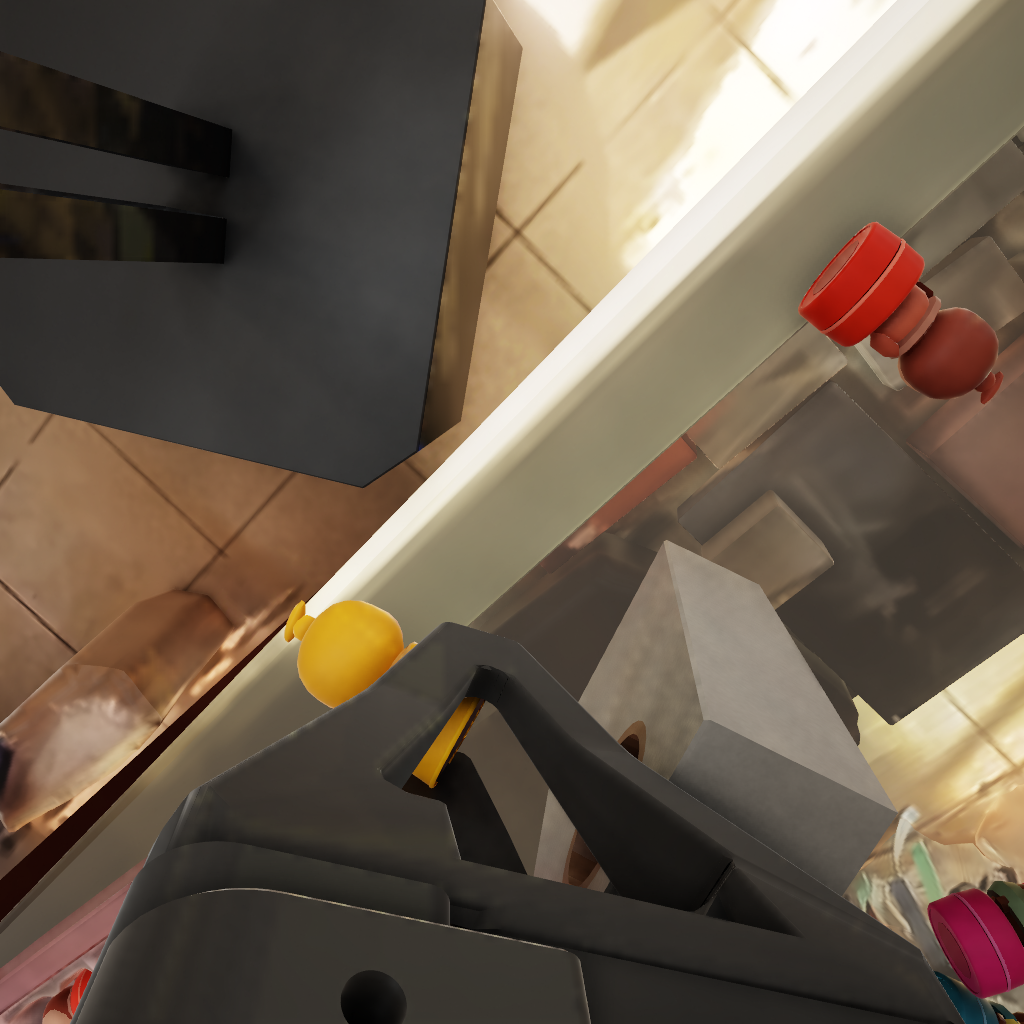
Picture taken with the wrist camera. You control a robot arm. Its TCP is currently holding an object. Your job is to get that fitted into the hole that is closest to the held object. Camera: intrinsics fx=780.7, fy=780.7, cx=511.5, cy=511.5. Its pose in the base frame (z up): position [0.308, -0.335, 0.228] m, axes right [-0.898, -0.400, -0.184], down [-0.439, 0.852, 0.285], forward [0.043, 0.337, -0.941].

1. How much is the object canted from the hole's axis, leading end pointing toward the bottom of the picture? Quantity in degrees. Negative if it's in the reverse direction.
4

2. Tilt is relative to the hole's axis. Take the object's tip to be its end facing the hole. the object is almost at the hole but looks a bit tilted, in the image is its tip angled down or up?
its tip is angled down.

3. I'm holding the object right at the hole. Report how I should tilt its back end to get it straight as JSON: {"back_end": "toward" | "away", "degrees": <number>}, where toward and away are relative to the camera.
{"back_end": "toward", "degrees": 4}

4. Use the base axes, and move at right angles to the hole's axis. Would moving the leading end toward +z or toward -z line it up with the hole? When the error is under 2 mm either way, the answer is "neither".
+z

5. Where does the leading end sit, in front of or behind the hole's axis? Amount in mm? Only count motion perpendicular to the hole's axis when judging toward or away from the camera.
behind, 1.7 mm

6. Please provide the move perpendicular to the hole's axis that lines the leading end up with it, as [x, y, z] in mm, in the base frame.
[0.0, 0.8, 2.6]

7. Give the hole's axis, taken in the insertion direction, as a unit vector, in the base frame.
[-1.00, 0.00, 0.00]

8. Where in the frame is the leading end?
(468, 725)

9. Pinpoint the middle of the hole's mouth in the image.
(603, 808)

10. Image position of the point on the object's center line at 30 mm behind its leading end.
(318, 635)

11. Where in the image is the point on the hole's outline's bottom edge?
(570, 886)

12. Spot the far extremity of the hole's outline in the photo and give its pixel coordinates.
(589, 800)

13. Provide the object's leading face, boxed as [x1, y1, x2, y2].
[432, 664, 502, 788]

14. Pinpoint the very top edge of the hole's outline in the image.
(634, 733)

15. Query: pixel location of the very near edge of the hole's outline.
(620, 817)

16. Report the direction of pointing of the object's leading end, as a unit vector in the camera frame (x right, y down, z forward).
[0.87, 0.48, -0.13]

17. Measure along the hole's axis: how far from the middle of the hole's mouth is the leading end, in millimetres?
25.3 mm

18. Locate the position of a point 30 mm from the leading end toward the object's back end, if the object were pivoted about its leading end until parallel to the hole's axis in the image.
(309, 645)

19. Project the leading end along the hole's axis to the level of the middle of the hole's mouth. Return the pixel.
(606, 794)
